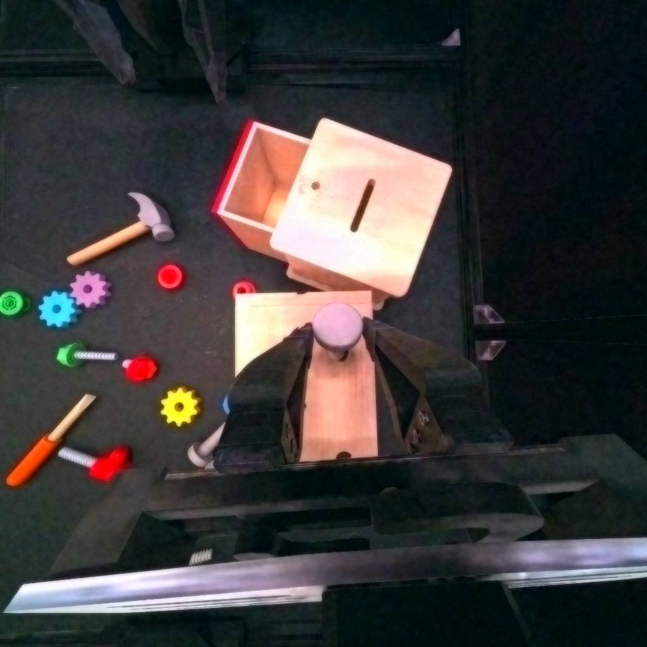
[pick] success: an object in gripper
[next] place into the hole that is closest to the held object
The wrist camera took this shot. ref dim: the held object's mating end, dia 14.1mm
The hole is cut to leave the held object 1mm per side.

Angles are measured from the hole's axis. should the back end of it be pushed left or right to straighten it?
right
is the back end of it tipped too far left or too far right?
left
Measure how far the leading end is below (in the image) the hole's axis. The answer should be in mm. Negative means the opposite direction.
0
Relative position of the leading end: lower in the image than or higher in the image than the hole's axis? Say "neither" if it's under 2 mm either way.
neither
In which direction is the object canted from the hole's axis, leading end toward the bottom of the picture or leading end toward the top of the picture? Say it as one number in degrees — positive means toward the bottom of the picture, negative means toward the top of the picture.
26
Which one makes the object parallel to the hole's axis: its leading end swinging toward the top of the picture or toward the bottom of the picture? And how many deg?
26 deg up
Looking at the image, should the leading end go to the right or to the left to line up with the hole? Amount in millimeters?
5 mm right
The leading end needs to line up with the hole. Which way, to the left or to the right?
Right
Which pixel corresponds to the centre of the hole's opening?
[341, 352]
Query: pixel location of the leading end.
[336, 353]
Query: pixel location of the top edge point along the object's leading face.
[336, 345]
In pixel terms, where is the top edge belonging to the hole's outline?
[341, 343]
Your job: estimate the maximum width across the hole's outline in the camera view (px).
18
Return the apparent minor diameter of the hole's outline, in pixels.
18
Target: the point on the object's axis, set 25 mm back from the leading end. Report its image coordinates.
[336, 341]
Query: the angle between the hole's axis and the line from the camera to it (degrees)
7
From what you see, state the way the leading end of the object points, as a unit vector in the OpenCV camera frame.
[0.04, 0.48, 0.88]
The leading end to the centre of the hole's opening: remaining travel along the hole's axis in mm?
Can't tell exactly from nearly end-on: probably 1 to 21 mm. A look from the side would settle it.
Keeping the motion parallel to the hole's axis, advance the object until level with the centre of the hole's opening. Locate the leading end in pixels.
[336, 352]
